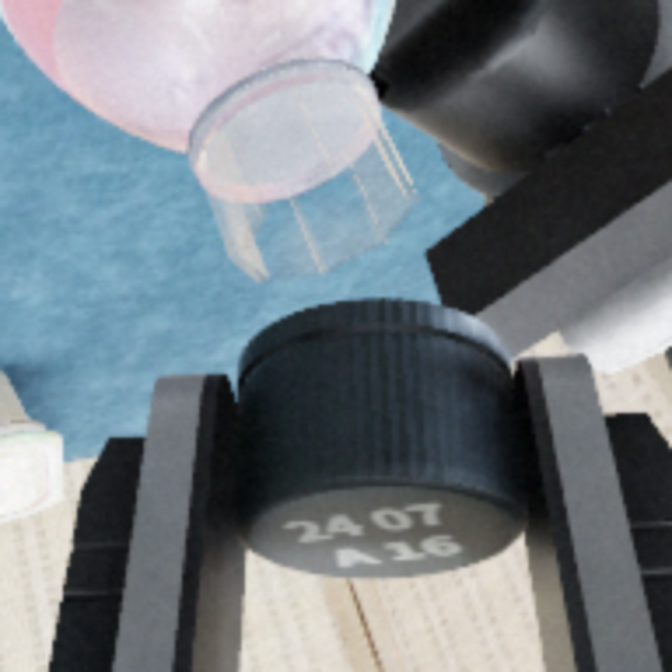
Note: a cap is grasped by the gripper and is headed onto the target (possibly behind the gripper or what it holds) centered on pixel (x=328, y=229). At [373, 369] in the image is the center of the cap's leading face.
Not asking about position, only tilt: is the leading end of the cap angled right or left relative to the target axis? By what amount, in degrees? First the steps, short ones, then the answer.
Leading end at [373, 369]
10 mm back along its center line: [377, 454]
If it were straight, that would be at [409, 452]
The difference has a component of 30.2 px left
At about 9.27 px/mm, that's 30.2 / 9.27 = 3.3 mm
Its back end leans asin(3.3 / 10) = 19° that way, so its leading end points right
Final answer: Right, 19°
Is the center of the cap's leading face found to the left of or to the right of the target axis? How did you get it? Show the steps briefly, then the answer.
Leading end at [373, 369], target at [328, 229]
Gap along the axis ≈ 19.4 mm
Pushed straight on, it lands at [313, 230]
Its miss has a component of 13.8 px left
Scale that way ≈ 7.93 px/mm
Offset = 13.8 / 7.93 = 1.7 mm
Final answer: Left
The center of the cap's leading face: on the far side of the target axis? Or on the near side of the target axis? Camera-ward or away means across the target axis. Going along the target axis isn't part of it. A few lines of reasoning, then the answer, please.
Leading end at [373, 369], target at [328, 229]
Gap along the axis ≈ 19.4 mm
Pushed straight on, it lands at [313, 230]
Its miss has a component of 5.9 px to the near side
Scale that way ≈ 3.56 px/mm
Offset = 5.9 / 3.56 = 1.7 mm
Final answer: Near side
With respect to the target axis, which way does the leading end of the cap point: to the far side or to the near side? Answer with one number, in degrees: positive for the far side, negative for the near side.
12
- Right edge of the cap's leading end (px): [510, 352]
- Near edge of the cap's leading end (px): [351, 297]
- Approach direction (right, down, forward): [-0.36, -0.77, 0.53]
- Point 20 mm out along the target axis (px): [391, 372]
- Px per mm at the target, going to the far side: 3.5
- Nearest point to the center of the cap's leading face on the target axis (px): [389, 367]
